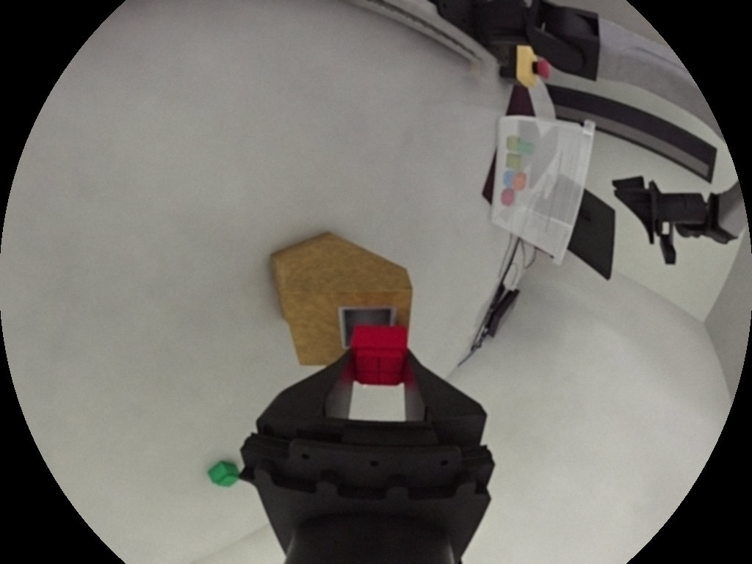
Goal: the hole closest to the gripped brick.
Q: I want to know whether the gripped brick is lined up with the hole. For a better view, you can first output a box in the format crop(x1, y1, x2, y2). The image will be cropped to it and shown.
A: crop(290, 240, 450, 400)
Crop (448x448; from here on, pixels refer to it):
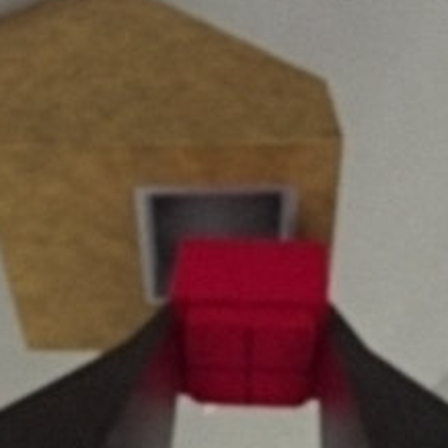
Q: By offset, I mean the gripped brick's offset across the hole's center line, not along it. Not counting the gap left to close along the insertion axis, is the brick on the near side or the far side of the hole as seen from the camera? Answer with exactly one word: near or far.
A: far
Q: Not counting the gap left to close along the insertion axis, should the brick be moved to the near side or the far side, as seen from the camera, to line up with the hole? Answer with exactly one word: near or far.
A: near
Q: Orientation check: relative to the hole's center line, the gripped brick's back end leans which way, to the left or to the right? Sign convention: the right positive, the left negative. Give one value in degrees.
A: -5
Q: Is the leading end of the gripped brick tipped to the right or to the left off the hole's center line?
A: Right
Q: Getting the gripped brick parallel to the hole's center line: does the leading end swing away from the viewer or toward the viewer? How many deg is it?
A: 2° toward
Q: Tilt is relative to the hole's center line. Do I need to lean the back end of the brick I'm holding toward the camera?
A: No.
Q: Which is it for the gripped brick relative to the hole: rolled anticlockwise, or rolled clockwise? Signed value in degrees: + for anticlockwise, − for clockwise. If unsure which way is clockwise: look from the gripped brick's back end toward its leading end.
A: 0
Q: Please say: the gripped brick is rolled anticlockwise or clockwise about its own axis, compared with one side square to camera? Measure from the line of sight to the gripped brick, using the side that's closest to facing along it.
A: Anticlockwise
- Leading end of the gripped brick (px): (253, 293)
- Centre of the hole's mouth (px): (217, 248)
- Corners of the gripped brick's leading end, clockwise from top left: (181, 237), (326, 241), (317, 341), (188, 337)
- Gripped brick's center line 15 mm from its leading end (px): (250, 339)
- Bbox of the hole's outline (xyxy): [143, 191, 289, 298]
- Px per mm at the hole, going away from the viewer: 3.2
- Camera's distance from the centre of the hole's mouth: 17.3 cm
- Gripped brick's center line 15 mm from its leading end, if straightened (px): (257, 340)
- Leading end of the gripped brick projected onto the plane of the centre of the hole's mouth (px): (251, 265)
